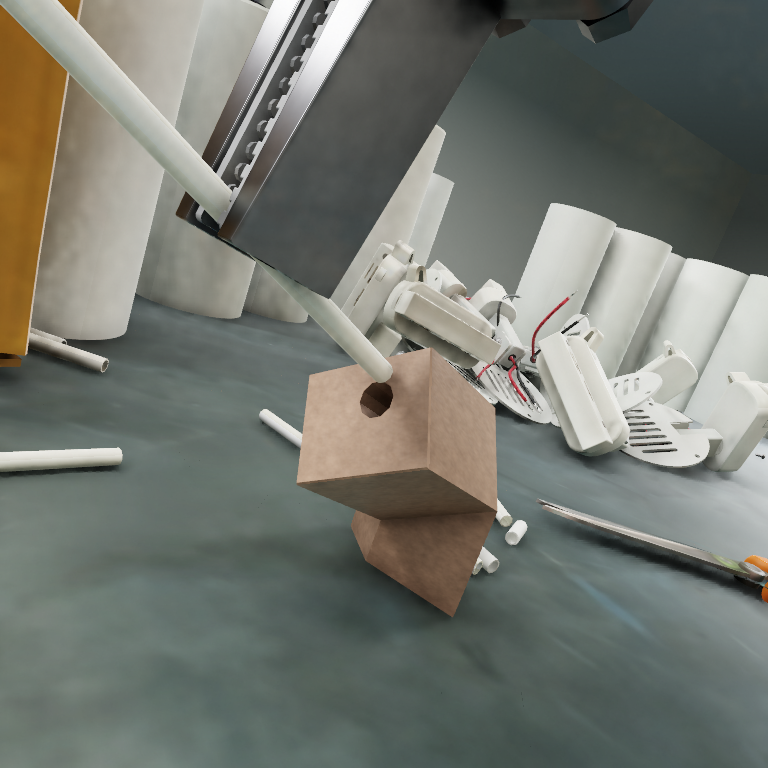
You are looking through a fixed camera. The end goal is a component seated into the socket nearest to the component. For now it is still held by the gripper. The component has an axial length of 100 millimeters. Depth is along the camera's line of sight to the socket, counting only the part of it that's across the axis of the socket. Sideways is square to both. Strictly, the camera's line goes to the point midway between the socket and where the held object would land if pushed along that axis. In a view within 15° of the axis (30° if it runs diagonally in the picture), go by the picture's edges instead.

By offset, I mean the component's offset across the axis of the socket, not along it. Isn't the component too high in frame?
Yes
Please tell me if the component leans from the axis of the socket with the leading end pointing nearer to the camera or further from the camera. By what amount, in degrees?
0 deg
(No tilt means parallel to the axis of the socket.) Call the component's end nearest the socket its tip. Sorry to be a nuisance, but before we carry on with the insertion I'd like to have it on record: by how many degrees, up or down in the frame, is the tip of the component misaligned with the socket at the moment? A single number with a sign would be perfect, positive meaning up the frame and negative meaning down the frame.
-5°
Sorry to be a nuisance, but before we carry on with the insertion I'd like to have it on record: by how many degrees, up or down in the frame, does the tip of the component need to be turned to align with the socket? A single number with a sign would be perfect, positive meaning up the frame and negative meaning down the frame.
+5°
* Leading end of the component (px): (383,373)
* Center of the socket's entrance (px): (376,399)
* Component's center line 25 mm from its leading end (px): (327,315)
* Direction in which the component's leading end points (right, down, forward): [0.45, 0.46, 0.76]
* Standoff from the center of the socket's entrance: 2.6 mm
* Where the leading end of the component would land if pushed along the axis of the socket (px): (388,377)
